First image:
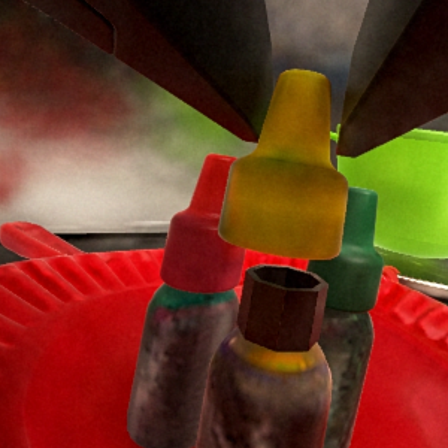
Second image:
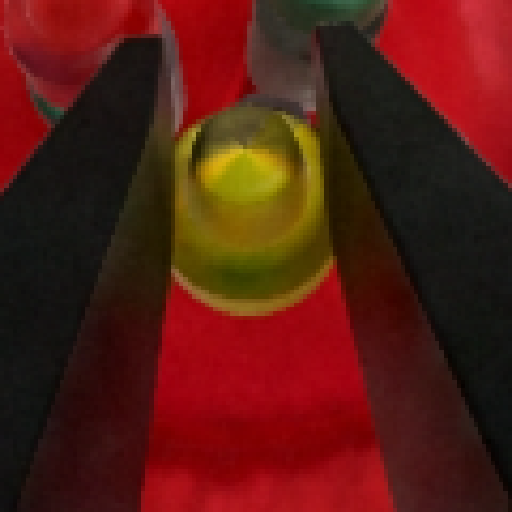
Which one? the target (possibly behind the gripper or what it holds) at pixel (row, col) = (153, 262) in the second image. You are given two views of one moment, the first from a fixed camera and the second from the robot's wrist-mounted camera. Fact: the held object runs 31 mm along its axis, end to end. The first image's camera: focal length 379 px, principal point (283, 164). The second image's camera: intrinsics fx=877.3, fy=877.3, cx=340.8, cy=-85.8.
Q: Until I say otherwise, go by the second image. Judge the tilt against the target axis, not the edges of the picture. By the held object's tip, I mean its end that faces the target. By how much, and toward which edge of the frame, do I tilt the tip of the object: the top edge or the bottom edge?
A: 2° toward the top edge
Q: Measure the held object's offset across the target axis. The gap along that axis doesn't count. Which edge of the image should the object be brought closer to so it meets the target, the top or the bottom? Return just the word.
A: top
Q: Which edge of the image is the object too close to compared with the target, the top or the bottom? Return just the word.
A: bottom
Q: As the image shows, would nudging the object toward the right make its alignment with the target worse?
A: No
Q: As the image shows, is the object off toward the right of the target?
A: No
